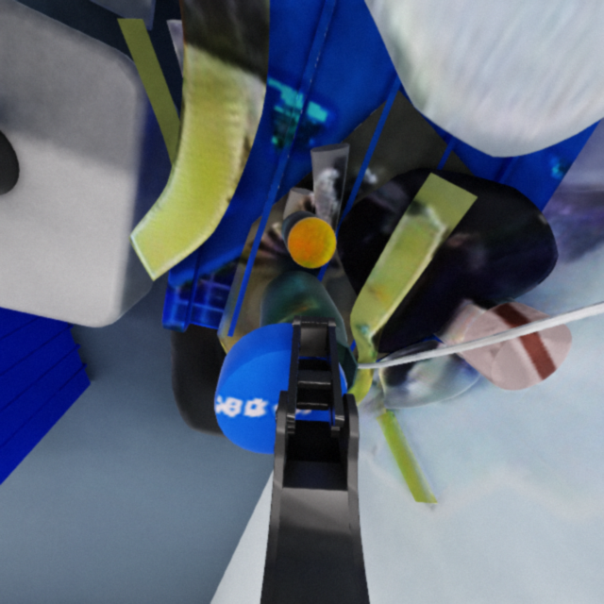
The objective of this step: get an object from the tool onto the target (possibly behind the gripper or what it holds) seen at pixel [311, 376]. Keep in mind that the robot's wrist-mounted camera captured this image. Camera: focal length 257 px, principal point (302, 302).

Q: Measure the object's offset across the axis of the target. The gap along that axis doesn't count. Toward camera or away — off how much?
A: 13 mm toward the camera.
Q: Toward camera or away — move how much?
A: 13 mm away from the camera.
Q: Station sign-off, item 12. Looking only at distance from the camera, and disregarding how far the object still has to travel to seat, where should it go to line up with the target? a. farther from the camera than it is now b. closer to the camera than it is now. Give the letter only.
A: a
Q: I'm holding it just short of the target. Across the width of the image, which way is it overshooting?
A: To the left.
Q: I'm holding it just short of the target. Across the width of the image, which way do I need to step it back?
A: To the right.
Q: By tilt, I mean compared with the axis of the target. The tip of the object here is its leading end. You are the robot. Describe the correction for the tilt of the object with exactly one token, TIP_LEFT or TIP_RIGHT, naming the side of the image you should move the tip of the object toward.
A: TIP_RIGHT
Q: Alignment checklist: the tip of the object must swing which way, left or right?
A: right
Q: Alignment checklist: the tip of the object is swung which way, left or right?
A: left
